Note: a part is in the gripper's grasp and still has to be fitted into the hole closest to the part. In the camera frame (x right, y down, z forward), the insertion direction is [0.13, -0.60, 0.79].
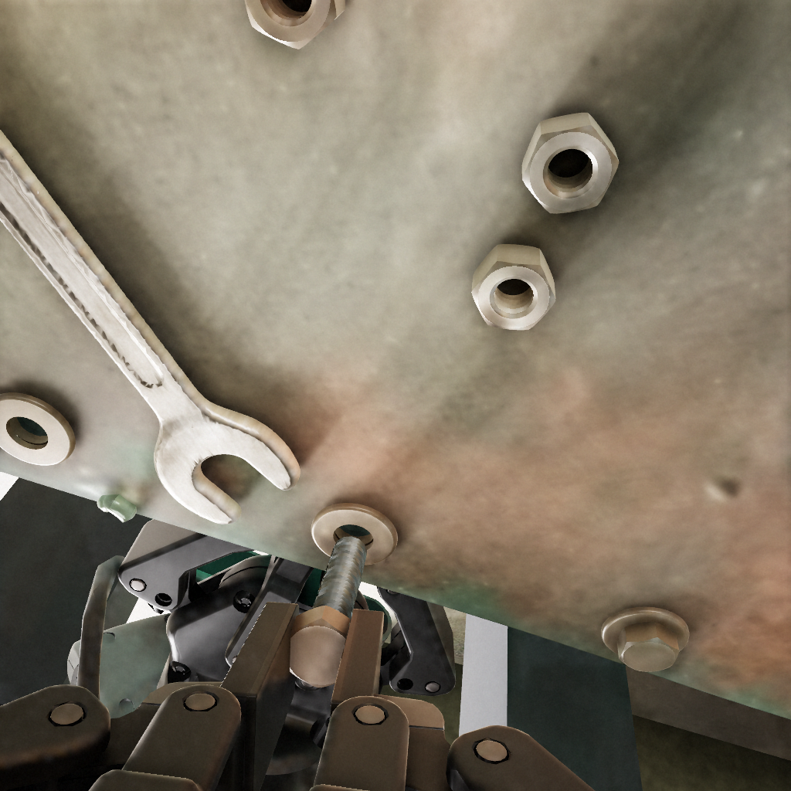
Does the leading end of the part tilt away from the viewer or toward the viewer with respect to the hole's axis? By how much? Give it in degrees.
22 deg away
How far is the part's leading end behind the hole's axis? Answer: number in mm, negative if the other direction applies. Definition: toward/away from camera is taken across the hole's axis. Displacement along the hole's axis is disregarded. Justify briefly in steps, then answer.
Leading end at [350, 550], hole at [353, 538]
Gap along the axis ≈ 5.1 mm
Pushed straight in, it lands at [353, 536]
Its miss has a component of 1.7 px toward the viewer
Scale that way ≈ 2.45 px/mm
Offset = 1.7 / 2.45 = 0.7 mm
Final answer: -0.7
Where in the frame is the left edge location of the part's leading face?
[333, 546]
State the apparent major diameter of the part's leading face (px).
34
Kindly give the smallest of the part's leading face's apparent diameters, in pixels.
30
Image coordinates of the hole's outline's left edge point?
[333, 533]
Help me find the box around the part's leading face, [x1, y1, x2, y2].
[333, 535, 367, 566]
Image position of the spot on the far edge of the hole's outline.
[350, 551]
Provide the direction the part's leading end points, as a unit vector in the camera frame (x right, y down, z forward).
[0.08, -0.26, 0.96]
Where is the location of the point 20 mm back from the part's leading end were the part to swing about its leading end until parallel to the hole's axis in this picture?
[335, 613]
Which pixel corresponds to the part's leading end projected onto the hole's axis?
[350, 552]
